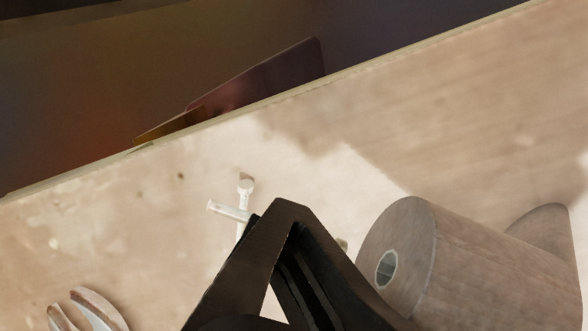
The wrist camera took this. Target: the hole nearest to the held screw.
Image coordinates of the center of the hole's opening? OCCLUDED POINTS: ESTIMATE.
(385,269)
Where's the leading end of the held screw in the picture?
(342,251)
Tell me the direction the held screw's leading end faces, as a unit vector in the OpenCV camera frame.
[0.91, 0.35, 0.25]
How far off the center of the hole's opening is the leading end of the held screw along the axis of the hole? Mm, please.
11.5 mm
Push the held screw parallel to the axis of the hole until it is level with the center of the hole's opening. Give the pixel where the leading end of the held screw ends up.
(377,264)
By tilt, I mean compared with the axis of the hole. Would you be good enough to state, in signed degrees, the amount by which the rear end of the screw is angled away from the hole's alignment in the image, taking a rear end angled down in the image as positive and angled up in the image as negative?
+2°
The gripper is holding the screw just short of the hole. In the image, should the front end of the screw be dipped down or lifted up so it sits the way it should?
down
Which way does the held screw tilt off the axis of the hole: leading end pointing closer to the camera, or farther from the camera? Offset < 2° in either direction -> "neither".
neither
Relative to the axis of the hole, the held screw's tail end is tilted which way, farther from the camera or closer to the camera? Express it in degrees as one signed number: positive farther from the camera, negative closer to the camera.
0
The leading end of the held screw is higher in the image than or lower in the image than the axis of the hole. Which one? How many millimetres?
0.3 mm higher
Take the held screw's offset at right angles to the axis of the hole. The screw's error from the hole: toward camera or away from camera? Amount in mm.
Away from camera, 5.7 mm.
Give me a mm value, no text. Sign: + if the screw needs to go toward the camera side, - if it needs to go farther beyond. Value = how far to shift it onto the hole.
5.7
